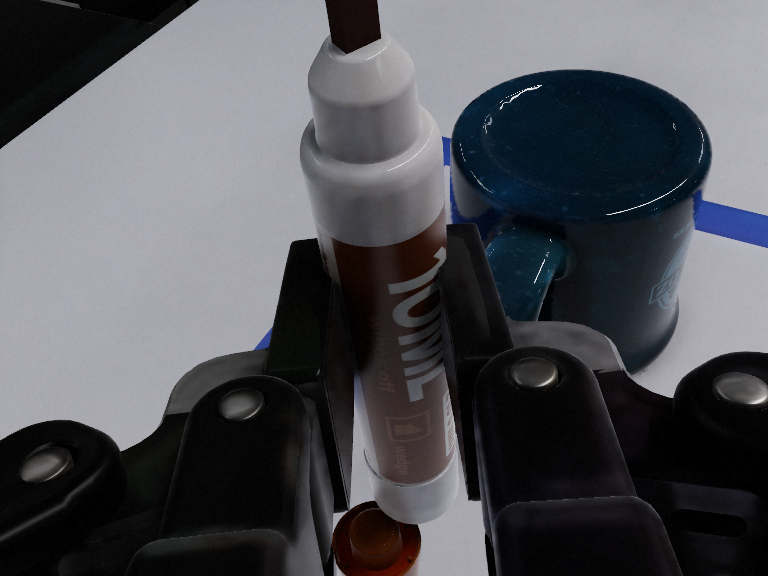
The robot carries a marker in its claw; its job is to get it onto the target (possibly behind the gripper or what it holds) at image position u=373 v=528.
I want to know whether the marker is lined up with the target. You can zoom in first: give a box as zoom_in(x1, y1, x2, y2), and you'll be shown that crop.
zoom_in(310, 336, 550, 576)
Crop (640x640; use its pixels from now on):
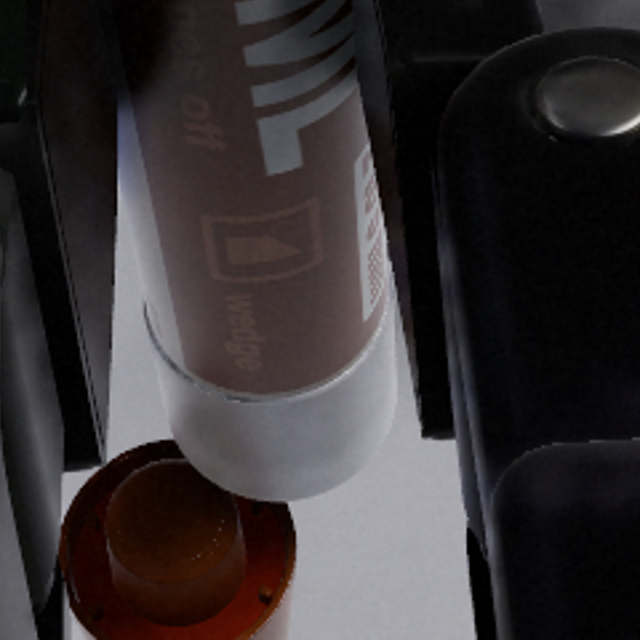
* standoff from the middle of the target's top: 3.8 mm
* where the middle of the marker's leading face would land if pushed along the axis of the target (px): (282, 418)
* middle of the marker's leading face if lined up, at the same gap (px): (165, 489)
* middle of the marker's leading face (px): (280, 393)
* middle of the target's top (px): (170, 513)

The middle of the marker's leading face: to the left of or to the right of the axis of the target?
right

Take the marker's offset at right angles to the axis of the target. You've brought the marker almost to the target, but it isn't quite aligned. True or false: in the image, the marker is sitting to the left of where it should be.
False
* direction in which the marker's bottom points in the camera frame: [0.09, 0.64, 0.76]

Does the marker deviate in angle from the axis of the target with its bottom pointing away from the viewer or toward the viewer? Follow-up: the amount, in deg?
away, 4°

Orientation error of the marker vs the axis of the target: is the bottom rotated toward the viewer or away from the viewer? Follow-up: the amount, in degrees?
away, 4°

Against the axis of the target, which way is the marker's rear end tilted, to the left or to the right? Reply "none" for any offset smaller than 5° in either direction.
none

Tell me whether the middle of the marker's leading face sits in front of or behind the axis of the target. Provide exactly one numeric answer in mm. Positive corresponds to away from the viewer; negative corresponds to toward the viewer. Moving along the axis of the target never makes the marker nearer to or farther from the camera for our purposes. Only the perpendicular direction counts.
6.6

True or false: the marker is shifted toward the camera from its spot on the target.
False
